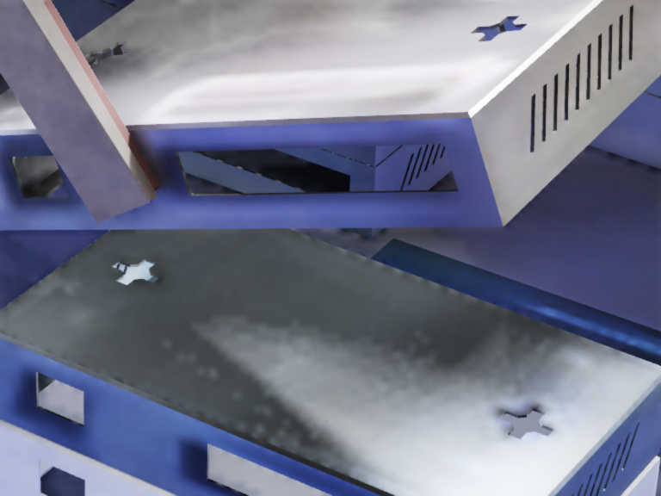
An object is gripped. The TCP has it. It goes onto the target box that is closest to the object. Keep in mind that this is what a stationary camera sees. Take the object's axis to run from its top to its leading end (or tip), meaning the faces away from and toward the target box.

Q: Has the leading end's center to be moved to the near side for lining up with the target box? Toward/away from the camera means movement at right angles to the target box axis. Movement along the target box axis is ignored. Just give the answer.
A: No

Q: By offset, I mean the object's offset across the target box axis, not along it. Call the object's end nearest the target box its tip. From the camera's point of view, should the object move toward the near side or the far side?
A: Toward the far side.

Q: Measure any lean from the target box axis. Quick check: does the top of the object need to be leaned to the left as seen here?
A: No.

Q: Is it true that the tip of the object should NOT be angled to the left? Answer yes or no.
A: no

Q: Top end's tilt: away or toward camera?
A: away

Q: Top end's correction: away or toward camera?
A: toward

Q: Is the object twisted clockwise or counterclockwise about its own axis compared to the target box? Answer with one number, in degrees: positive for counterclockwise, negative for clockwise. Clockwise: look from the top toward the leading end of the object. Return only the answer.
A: -1
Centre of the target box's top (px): [322, 346]
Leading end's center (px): [322, 143]
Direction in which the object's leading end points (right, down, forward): [0.29, 0.88, 0.38]
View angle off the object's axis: 70°
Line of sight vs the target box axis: 56°
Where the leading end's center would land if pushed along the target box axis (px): [312, 358]
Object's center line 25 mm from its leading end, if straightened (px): [326, 55]
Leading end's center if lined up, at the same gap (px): [333, 131]
